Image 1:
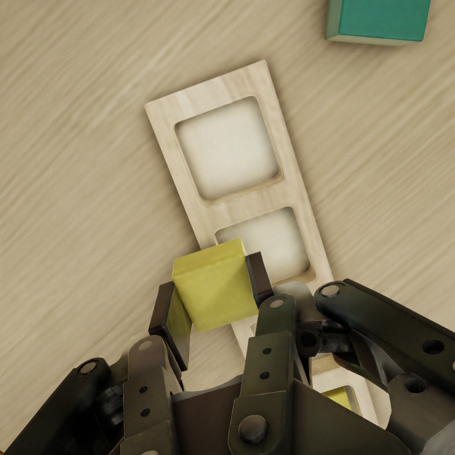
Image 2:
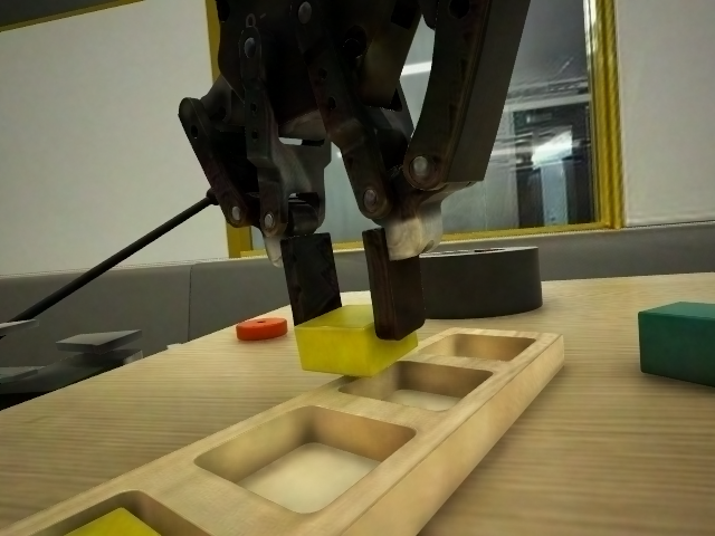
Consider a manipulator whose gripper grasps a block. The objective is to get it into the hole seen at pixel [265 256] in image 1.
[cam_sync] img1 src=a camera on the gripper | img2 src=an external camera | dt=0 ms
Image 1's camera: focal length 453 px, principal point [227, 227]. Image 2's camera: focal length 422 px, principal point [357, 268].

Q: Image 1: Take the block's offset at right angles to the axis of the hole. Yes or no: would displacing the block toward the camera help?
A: Yes
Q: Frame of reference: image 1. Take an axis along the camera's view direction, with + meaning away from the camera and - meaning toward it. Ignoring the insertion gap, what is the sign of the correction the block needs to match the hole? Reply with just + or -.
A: -
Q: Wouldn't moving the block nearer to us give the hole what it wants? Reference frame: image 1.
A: Yes
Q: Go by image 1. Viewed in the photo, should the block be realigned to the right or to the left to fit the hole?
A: Right
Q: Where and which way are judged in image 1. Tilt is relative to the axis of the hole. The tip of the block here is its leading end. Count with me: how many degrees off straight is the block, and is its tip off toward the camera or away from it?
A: 6 degrees, toward the camera.
